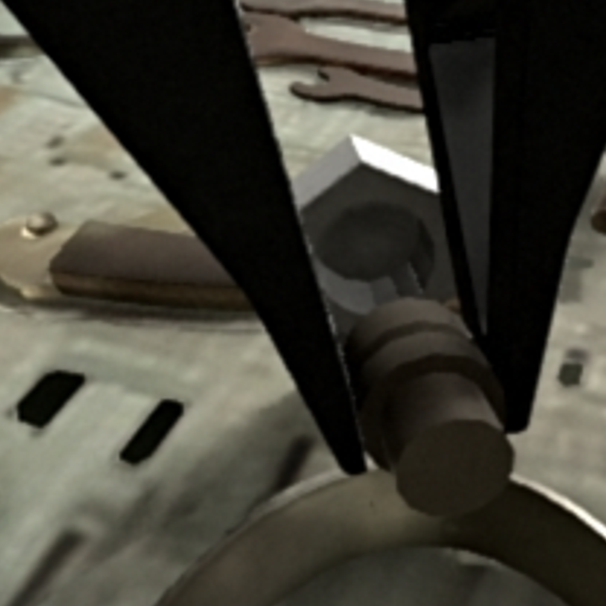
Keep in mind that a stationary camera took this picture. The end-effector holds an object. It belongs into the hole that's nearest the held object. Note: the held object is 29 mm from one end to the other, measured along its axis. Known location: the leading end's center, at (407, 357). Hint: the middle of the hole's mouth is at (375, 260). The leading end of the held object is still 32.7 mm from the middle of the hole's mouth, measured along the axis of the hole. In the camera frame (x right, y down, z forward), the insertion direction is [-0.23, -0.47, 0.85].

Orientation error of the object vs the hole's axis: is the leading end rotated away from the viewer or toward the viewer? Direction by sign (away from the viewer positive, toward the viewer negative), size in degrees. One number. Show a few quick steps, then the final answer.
If it were straight, the object would be seen about 32° from end-on
It's seen about 32° from end-on
Its back end leans 32 - 32 = 0°
=> 0
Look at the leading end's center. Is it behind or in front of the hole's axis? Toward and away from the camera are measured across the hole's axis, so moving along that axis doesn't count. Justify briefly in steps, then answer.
Leading end at (407, 357), hole at (375, 260)
Gap along the axis ≈ 32.7 mm
Pushed straight in, it lands at (379, 279)
Its miss has a component of 19.0 px away from the viewer
Scale that way ≈ 4.55 px/mm
Offset = 19.0 / 4.55 = 4.2 mm
=> Behind
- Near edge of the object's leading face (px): (387, 301)
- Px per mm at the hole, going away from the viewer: 4.6
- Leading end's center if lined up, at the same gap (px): (404, 335)
